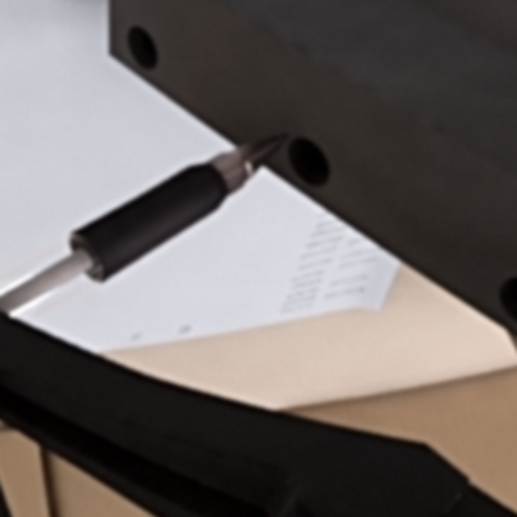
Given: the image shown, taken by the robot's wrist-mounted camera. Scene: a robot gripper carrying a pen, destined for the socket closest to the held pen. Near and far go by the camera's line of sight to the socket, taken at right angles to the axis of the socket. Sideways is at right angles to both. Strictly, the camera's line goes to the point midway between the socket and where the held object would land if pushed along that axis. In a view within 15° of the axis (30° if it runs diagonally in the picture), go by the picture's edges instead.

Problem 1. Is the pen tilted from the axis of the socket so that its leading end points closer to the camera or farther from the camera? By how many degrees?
0°
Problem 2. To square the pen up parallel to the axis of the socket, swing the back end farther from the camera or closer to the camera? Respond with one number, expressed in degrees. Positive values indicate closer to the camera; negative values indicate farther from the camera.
0
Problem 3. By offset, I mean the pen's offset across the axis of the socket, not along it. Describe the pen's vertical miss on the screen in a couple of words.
Too far up
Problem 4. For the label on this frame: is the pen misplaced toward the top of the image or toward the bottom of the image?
Top
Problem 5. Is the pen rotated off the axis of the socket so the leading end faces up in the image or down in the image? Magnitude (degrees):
1° up
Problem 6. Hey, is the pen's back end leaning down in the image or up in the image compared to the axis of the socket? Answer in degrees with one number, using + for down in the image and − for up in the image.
1
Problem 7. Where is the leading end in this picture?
[287, 134]
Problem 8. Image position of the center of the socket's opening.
[308, 162]
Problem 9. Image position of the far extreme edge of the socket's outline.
[294, 171]
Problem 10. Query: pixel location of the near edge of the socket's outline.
[324, 153]
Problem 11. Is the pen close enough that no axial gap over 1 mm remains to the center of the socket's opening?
yes
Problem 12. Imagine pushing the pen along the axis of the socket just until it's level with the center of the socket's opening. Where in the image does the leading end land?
[289, 133]
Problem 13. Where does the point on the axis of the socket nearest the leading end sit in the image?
[307, 163]
